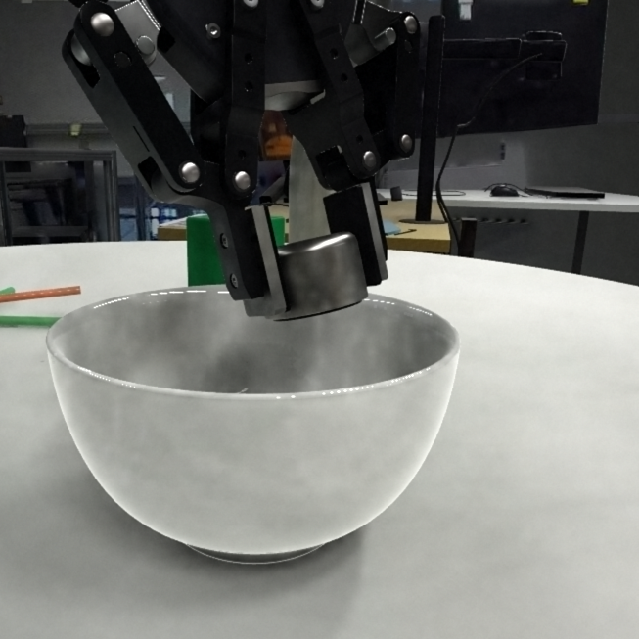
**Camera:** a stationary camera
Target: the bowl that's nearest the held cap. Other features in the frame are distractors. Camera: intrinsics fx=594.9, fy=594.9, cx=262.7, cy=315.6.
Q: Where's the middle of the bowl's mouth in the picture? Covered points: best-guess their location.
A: [253, 322]
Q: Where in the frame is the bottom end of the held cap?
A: [317, 310]
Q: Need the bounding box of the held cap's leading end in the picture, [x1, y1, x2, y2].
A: [266, 298, 368, 323]
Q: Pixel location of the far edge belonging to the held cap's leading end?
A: [316, 305]
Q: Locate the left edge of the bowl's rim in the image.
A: [66, 319]
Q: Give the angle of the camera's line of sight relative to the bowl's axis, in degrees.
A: 75
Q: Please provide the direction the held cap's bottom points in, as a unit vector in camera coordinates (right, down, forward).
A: [0.22, 0.97, 0.10]
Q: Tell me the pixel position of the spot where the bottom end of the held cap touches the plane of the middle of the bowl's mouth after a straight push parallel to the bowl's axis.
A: [316, 328]
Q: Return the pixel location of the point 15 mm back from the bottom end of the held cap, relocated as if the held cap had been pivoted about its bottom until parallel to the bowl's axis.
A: [318, 270]
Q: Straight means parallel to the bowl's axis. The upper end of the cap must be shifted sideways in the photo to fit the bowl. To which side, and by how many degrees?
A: Right, 13°
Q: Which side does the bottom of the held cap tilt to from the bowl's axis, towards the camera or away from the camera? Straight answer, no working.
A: Towards
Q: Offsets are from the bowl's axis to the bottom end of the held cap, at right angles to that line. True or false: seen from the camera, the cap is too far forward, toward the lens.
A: True
